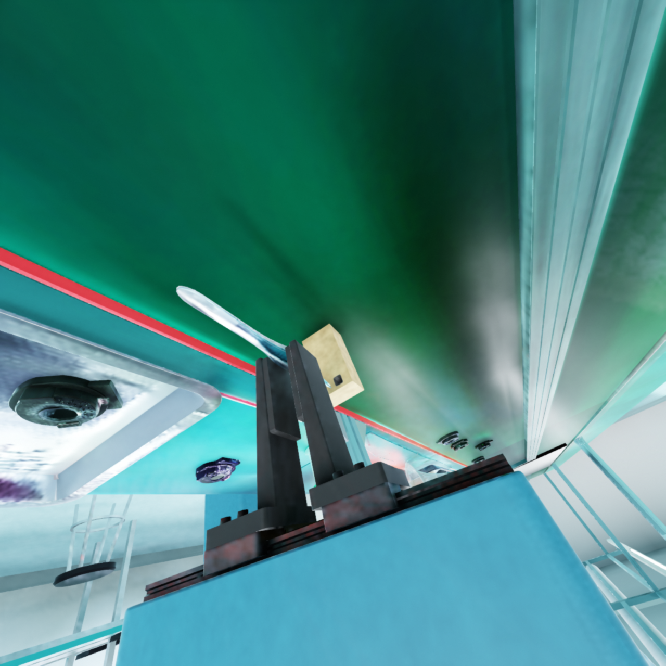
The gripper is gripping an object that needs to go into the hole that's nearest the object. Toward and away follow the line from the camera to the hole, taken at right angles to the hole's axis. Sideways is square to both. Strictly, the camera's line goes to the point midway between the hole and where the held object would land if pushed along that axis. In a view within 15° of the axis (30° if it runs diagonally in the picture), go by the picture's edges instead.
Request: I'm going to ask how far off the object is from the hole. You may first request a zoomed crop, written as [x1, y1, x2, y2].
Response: [270, 340, 370, 440]
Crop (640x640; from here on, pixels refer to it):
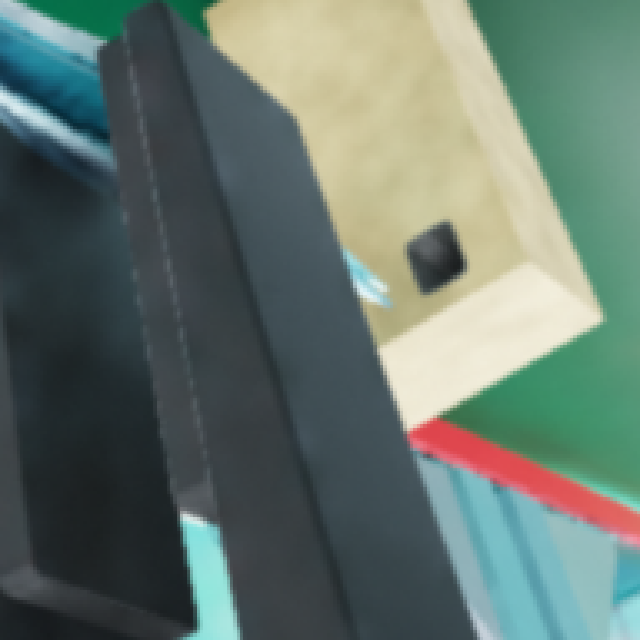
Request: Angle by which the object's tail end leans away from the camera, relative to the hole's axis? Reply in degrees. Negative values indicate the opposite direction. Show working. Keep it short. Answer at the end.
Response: If it were straight, the object would be seen about 36° from end-on
It's seen about 30° from end-on
Its tail end leans 36 - 30 = 6° toward the camera, so its leading end points away from the camera
=> -6
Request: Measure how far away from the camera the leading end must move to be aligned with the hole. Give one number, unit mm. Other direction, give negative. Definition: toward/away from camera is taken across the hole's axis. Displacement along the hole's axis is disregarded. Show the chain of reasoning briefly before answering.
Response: Leading end at [387, 296], hole at [435, 257]
Gap along the axis ≈ 1.7 mm
Pushed straight in, it lands at [395, 301]
Its miss has a component of 10.1 px away from the camera
Scale that way ≈ 6.95 px/mm
Offset = 10.1 / 6.95 = 1.5 mm
=> -1.5
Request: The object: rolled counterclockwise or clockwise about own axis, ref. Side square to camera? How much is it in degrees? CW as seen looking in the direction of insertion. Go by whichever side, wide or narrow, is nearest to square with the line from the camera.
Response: Clockwise, 35°
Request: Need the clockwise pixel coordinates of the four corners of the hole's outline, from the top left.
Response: [405, 245], [448, 220], [466, 269], [423, 295]
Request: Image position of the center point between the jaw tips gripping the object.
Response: [110, 129]
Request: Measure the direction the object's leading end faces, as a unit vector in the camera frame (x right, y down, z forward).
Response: [0.42, 0.44, 0.80]
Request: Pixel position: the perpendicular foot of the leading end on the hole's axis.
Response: [428, 252]
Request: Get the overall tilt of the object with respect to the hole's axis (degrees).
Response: 6°
